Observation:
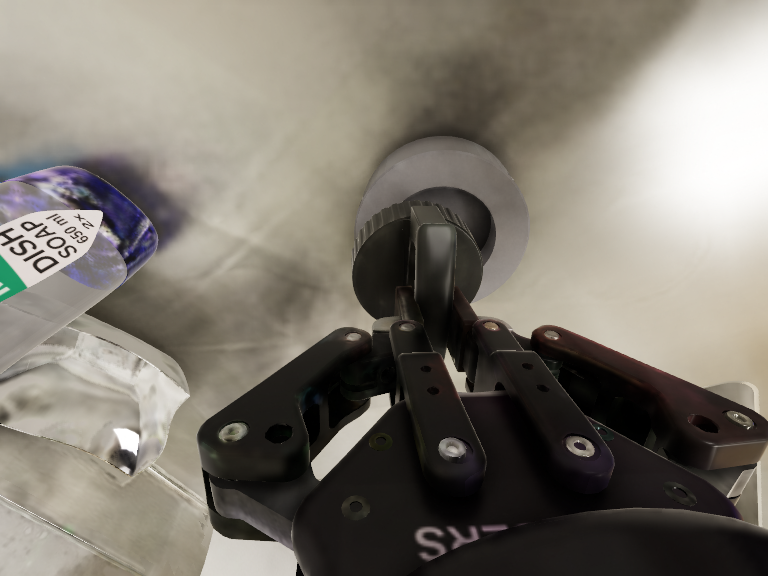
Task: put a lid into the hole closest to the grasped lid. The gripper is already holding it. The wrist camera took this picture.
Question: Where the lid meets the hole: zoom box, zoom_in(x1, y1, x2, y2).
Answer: zoom_in(290, 80, 620, 410)
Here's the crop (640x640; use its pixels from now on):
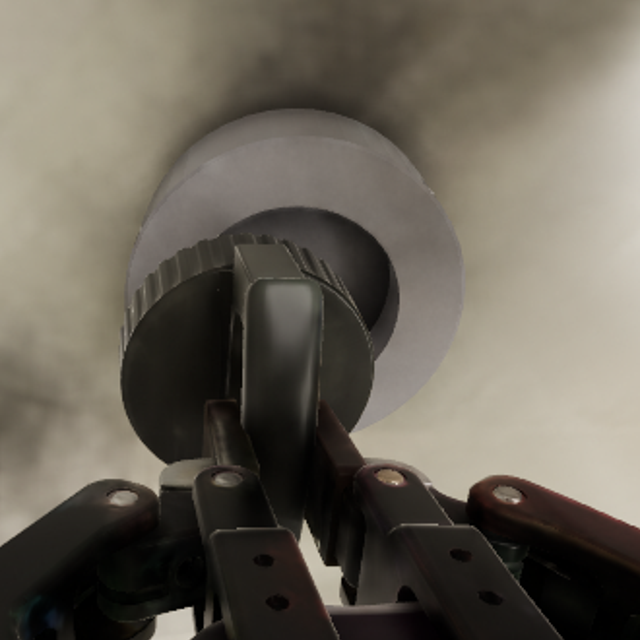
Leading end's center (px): [238, 348]
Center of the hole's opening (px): [290, 310]
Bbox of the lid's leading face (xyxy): [119, 232, 356, 446]
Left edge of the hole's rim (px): [185, 316]
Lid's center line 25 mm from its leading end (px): [250, 391]
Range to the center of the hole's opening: 24.7 cm
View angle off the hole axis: 26 degrees
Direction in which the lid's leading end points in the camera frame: [-0.06, -0.51, 0.86]
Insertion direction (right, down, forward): [0.07, -0.55, 0.83]
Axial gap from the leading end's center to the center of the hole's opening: 35.3 mm
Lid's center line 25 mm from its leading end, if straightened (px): [237, 394]
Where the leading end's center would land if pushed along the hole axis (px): [239, 297]

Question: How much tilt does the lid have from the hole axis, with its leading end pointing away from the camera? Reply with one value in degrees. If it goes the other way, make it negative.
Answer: +1

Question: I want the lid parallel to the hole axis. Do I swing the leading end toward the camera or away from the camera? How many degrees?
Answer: Toward, 1 degree

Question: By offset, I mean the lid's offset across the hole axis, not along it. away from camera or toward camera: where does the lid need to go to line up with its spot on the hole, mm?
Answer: away from camera, 6.1 mm

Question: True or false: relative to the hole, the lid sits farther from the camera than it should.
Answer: False

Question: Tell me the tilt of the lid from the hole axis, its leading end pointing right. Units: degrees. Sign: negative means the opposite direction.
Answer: -8

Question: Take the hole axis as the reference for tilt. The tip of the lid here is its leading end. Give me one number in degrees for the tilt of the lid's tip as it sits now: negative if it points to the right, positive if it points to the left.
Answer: +8°
